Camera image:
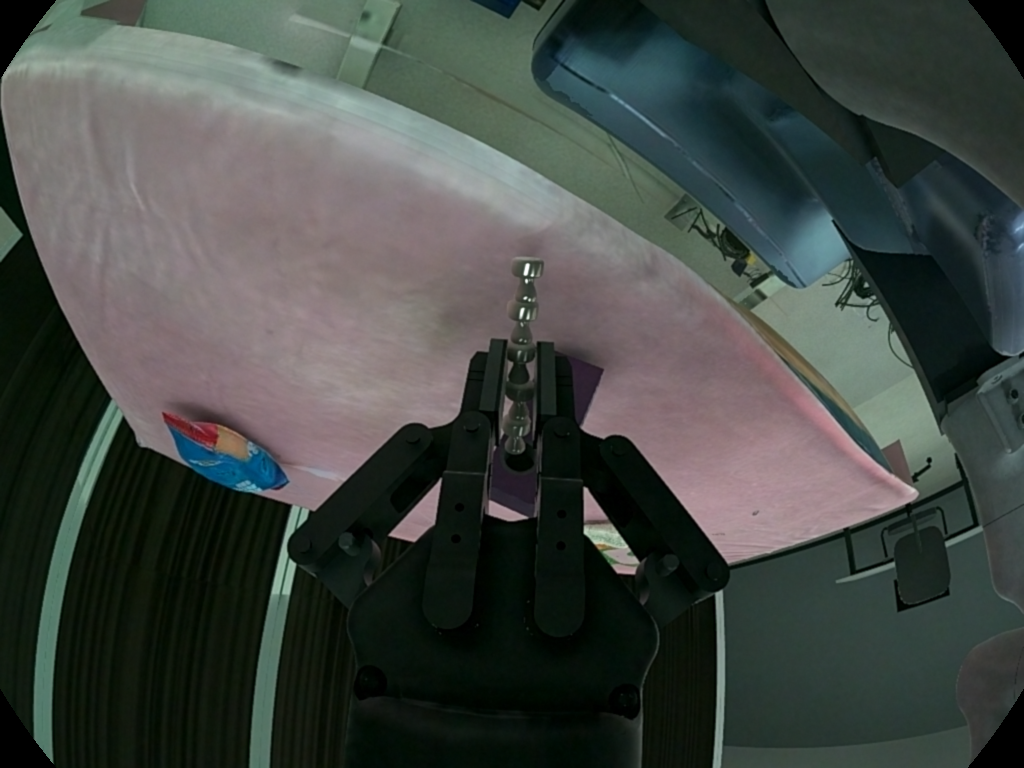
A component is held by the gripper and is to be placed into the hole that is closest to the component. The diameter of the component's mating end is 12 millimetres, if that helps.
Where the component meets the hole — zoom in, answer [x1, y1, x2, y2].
[390, 380, 610, 600]
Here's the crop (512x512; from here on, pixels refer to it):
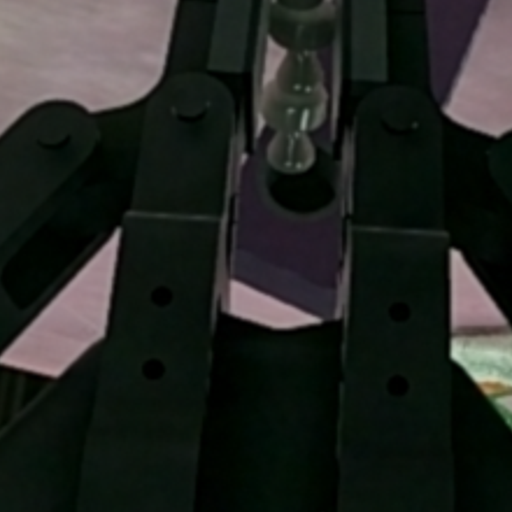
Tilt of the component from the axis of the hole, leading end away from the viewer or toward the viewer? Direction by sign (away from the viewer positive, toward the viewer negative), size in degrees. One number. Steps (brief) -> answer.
Leading end at (290, 163)
30 mm back along its center line: (298, 19)
If it were straight, that would be at (293, 84)
The difference has a component of 79.6 px away from the viewer
At about 5.11 px/mm, that's 79.6 / 5.11 = 15.6 mm
Its rear end leans asin(15.6 / 30) = 31° that way, so its leading end points toward the viewer
Answer: -31
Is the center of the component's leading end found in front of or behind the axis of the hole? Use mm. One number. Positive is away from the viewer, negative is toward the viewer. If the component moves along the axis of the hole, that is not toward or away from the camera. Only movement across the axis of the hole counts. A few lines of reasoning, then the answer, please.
Leading end at (290, 163), hole at (303, 178)
Gap along the axis ≈ 38.8 mm
Pushed straight in, it lands at (287, 235)
Its miss has a component of 58.2 px toward the viewer
Scale that way ≈ 4.04 px/mm
Offset = 58.2 / 4.04 = 14.4 mm
Answer: -14.4
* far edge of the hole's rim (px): (305, 143)
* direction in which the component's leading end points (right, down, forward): [-0.04, 0.91, 0.42]
